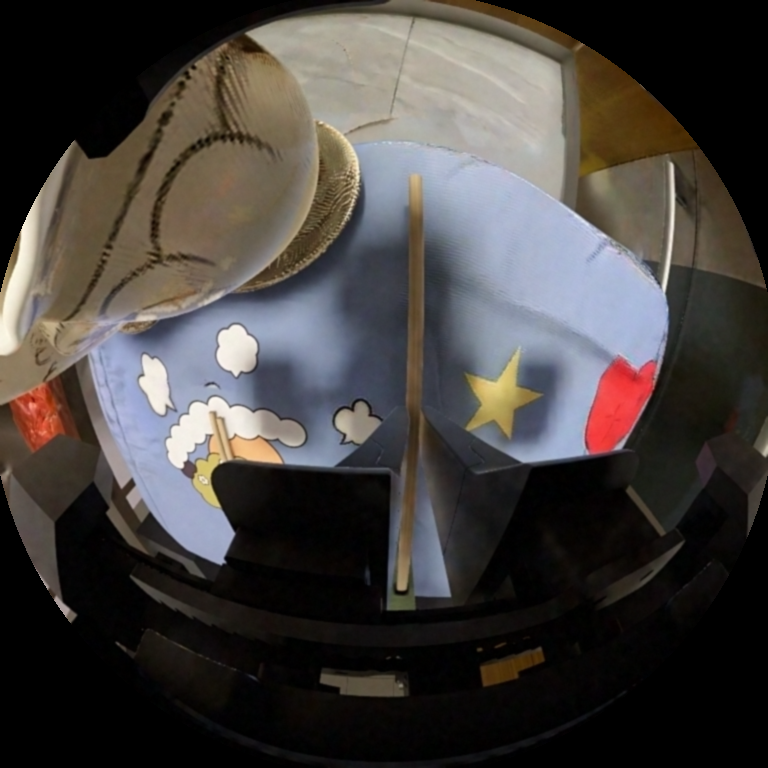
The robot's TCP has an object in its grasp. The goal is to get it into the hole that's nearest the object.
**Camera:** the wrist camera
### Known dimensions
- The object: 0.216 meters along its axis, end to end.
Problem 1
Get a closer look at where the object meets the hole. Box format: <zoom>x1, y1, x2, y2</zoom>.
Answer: <zoom>340, 530, 440, 630</zoom>
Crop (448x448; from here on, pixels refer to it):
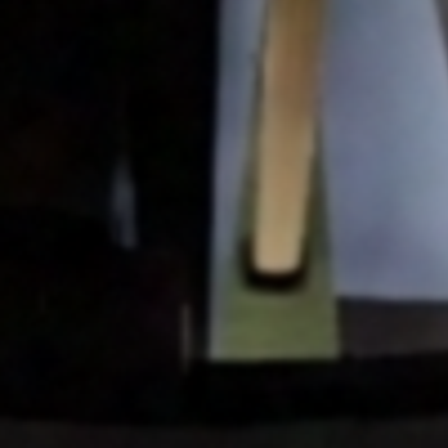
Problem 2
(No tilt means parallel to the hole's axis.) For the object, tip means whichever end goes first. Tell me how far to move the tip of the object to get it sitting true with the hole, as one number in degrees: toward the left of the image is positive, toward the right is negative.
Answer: 7°
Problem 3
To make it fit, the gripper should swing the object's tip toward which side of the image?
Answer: Left
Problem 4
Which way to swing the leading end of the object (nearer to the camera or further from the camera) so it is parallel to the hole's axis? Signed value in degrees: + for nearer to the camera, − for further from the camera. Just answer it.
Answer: -5
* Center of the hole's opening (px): (274, 263)
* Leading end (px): (276, 256)
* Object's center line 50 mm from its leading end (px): (294, 52)
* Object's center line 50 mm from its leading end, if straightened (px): (333, 95)
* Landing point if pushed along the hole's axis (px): (275, 259)
